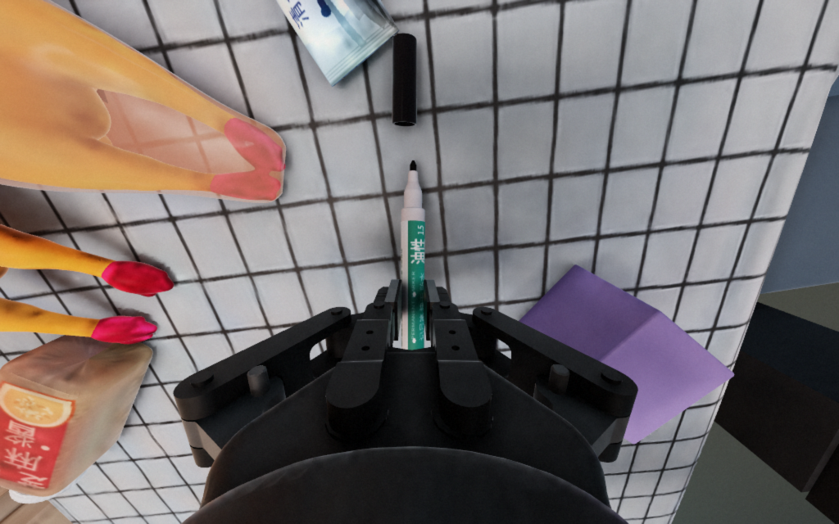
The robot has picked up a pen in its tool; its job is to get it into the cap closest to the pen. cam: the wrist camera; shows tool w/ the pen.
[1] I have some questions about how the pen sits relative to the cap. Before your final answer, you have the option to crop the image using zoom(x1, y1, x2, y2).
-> zoom(370, 100, 490, 220)
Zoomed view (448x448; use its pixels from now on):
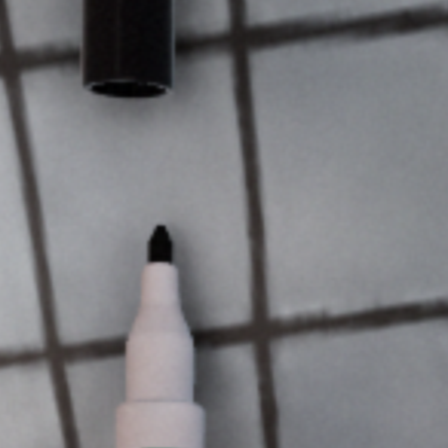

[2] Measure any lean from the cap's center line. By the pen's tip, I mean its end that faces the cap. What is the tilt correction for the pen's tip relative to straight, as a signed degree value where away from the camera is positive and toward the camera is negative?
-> -19°

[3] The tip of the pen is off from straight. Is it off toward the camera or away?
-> away
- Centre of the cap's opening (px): [128, 90]
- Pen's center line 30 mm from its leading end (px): [160, 400]
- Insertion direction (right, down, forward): [0.02, -0.94, -0.34]
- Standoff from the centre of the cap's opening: 0.020 m
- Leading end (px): [160, 226]

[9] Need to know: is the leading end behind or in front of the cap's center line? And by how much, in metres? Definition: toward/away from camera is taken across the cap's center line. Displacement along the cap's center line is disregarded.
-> Unclear from this view: probably between 0.004 m in front and 0.007 m behind. A closer look or another angle would help.
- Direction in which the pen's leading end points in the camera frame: [0.00, -1.00, -0.02]
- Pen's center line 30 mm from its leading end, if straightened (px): [158, 402]
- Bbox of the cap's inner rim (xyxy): [91, 82, 164, 97]
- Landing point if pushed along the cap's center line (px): [162, 93]
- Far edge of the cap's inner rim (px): [128, 97]
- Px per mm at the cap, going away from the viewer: 1.2
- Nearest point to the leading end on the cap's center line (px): [128, 225]
